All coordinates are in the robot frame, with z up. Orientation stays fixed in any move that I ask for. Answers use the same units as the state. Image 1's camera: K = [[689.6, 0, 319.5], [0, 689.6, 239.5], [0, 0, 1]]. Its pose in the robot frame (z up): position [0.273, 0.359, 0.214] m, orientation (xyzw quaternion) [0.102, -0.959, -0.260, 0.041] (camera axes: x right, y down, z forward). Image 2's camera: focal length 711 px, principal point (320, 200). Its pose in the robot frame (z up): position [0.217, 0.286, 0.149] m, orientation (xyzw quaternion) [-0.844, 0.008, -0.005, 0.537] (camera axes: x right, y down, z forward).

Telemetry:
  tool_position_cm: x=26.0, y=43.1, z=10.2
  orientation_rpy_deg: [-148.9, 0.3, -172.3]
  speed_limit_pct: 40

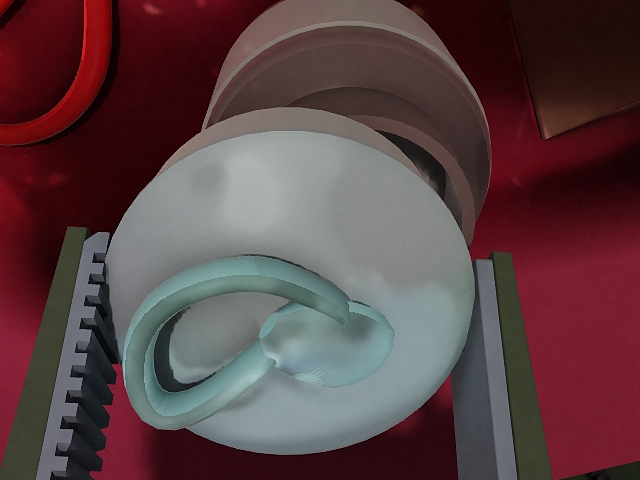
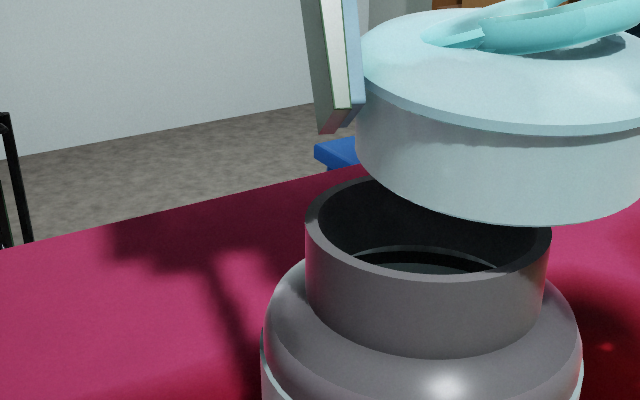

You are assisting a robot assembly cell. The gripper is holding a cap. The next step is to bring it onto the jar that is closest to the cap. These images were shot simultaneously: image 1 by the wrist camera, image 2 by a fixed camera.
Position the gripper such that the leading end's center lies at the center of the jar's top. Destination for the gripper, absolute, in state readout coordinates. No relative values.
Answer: x=24.5, y=43.1, z=8.5
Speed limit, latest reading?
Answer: 40%
